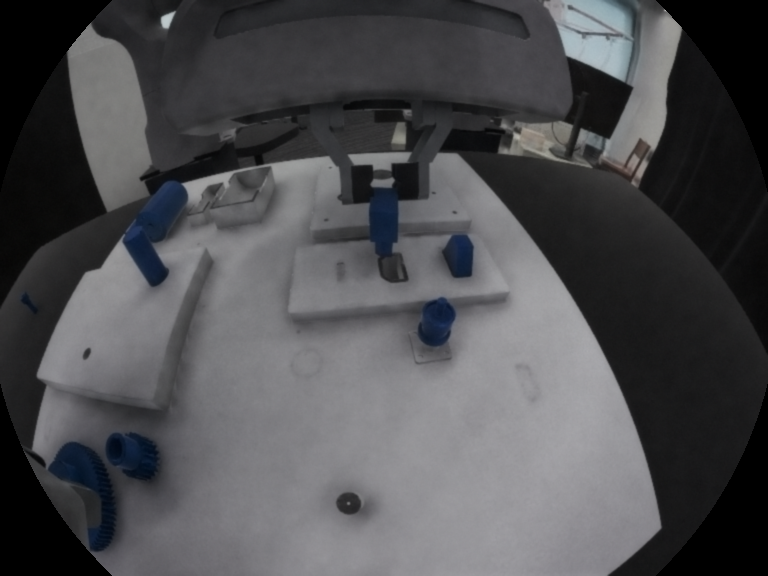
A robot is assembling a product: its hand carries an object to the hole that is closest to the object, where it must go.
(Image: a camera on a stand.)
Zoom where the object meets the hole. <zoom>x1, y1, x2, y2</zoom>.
<zoom>320, 160, 470, 310</zoom>
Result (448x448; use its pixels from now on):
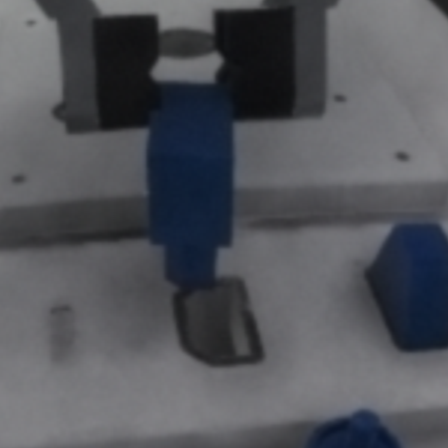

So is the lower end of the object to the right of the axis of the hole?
No

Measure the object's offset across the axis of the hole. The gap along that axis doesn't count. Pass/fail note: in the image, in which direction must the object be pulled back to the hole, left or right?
Right

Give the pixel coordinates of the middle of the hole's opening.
(215, 319)

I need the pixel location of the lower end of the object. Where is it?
(189, 254)

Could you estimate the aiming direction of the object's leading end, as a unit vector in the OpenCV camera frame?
[-0.03, 0.64, 0.77]

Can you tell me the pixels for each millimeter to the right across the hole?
5.5

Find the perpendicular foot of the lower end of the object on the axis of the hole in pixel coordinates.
(218, 254)

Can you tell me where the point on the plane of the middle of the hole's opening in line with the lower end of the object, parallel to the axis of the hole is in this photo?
(188, 318)

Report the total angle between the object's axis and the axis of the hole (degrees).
2°
